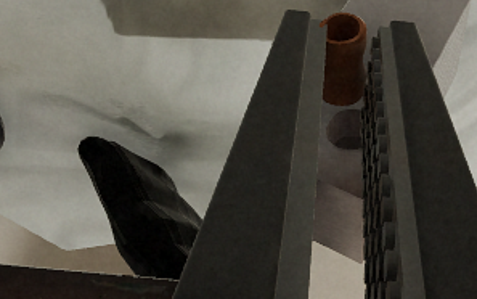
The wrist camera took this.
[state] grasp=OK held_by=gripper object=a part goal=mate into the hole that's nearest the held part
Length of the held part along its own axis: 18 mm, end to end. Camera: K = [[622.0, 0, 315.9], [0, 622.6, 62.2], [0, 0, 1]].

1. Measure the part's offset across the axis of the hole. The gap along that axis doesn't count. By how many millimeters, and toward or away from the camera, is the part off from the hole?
2 mm toward the camera.

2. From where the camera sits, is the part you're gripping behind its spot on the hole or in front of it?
In front

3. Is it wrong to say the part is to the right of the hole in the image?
Yes
